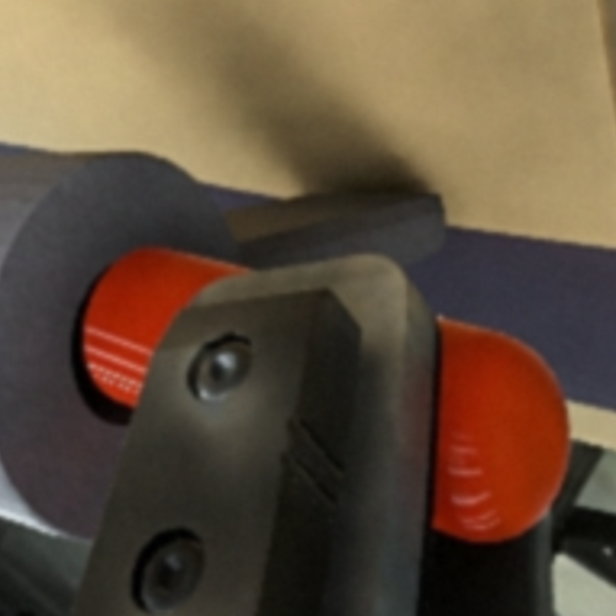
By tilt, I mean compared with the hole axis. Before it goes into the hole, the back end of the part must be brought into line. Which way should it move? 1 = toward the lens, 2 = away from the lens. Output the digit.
2

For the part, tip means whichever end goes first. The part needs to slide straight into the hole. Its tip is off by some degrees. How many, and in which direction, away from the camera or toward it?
3 degrees, away from the camera.

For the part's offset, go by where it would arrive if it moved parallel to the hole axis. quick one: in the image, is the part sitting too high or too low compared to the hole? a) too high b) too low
a

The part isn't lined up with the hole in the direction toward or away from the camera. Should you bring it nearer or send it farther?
Farther

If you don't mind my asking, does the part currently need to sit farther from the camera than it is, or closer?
farther

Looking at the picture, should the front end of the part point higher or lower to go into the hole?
lower

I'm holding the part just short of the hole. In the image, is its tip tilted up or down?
Up
